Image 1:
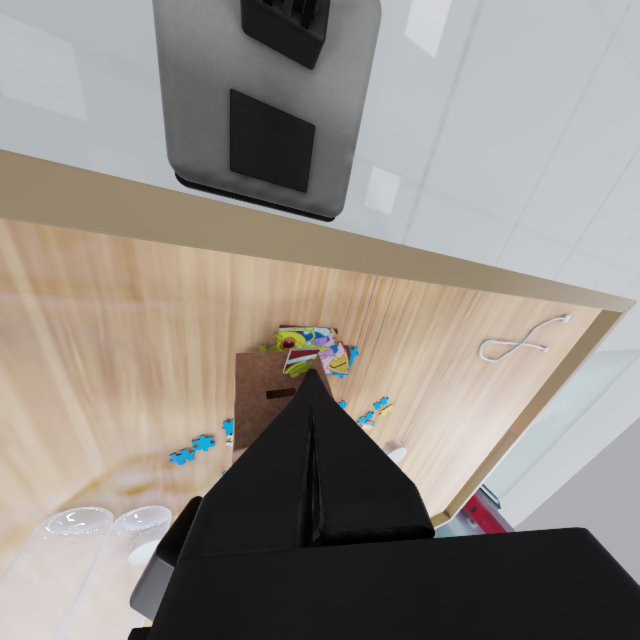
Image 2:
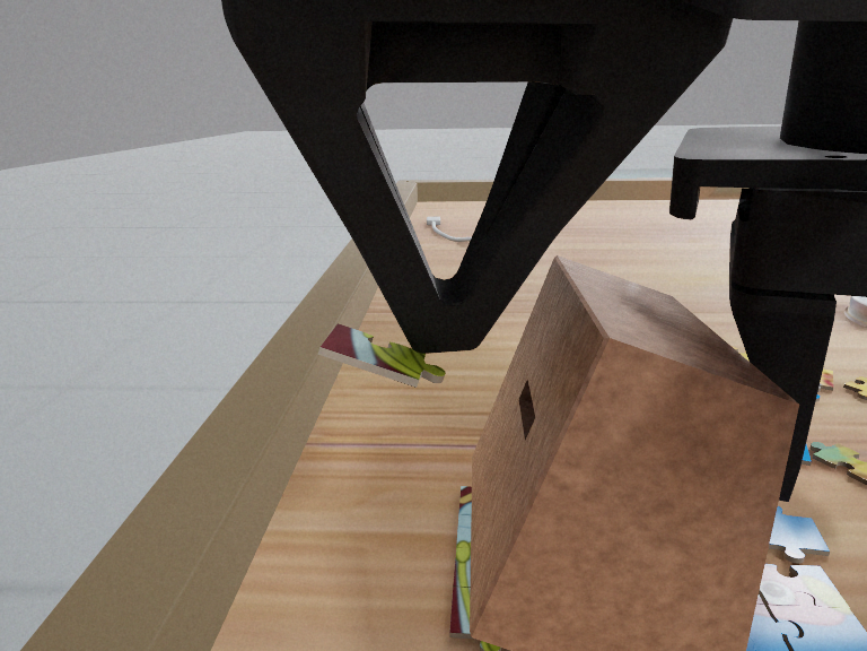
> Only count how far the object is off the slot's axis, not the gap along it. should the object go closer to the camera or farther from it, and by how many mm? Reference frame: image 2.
closer to the camera, 4.7 mm
